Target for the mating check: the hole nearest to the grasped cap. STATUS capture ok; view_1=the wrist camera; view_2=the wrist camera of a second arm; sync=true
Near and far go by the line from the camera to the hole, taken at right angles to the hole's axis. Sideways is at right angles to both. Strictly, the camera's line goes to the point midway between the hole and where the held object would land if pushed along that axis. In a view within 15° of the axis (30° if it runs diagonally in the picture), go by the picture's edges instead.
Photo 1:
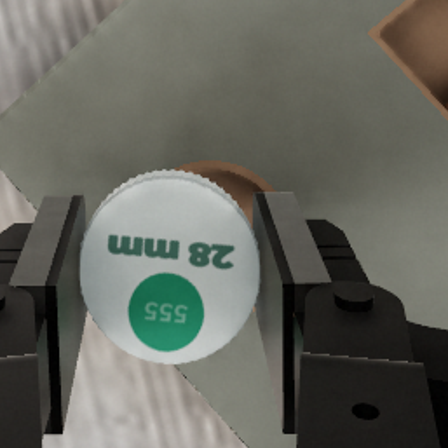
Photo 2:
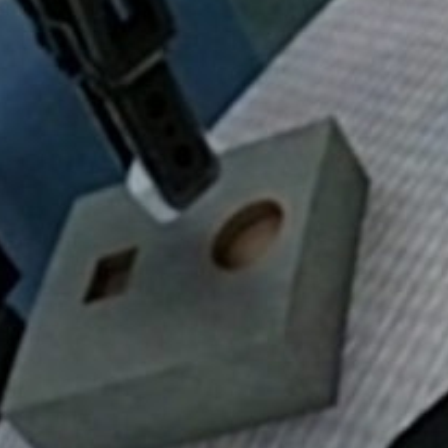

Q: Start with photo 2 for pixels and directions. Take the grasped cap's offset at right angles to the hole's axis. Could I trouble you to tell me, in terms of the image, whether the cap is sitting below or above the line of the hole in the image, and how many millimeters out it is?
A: Below, 7.6 mm

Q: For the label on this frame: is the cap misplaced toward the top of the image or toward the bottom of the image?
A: Bottom

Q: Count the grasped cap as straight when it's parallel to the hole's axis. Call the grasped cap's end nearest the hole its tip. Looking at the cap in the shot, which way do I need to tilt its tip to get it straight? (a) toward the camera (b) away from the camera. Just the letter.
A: b

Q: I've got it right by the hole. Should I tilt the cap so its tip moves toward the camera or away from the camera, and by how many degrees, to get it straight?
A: Tip away from the camera, 3°

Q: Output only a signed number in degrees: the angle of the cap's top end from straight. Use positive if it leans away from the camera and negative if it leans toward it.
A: 3

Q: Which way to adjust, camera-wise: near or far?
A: Far.

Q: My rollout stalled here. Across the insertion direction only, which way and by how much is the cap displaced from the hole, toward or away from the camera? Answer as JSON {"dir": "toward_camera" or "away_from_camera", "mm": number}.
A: {"dir": "toward_camera", "mm": 7.4}

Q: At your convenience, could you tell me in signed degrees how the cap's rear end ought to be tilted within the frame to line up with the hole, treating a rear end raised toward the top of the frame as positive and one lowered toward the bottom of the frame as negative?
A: +15°

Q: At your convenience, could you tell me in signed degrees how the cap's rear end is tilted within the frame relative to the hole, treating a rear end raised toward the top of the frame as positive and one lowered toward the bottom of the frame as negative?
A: -15°
